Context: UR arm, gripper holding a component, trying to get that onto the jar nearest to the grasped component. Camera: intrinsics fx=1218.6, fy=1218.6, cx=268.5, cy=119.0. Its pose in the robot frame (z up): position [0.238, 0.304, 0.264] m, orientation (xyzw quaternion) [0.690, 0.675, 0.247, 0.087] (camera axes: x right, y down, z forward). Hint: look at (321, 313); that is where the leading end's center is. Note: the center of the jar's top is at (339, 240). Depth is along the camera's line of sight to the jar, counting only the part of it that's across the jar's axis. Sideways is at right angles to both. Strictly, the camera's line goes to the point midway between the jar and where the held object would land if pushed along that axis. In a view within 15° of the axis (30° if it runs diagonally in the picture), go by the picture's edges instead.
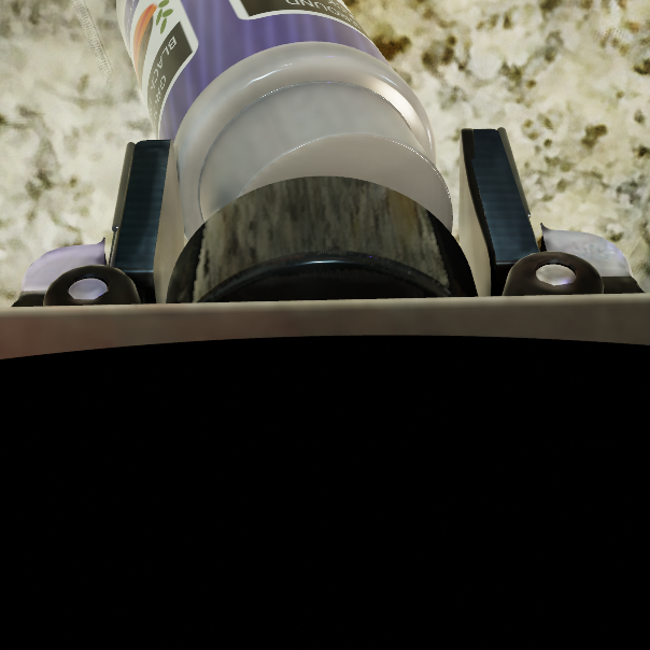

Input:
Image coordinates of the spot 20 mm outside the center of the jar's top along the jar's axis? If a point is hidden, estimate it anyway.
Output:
(376, 314)
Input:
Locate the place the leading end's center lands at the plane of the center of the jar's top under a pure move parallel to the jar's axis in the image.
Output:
(289, 240)
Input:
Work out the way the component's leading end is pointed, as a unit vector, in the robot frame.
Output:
[0.05, 0.22, -0.97]
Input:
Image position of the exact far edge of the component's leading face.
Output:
(373, 430)
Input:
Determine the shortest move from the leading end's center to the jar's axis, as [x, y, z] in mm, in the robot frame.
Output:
[0.9, 8.3, 0.0]
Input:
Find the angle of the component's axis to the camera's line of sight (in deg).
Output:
33°
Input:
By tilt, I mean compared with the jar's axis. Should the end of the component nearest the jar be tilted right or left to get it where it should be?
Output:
left
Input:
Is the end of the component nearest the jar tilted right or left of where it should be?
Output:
right
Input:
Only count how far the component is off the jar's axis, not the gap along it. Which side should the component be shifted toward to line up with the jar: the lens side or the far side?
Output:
the far side
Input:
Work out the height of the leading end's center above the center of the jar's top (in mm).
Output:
19.4 mm
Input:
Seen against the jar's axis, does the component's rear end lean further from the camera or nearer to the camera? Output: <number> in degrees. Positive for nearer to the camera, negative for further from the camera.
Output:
+8
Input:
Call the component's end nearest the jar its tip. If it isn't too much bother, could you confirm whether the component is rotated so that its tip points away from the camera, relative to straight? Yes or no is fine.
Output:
Yes
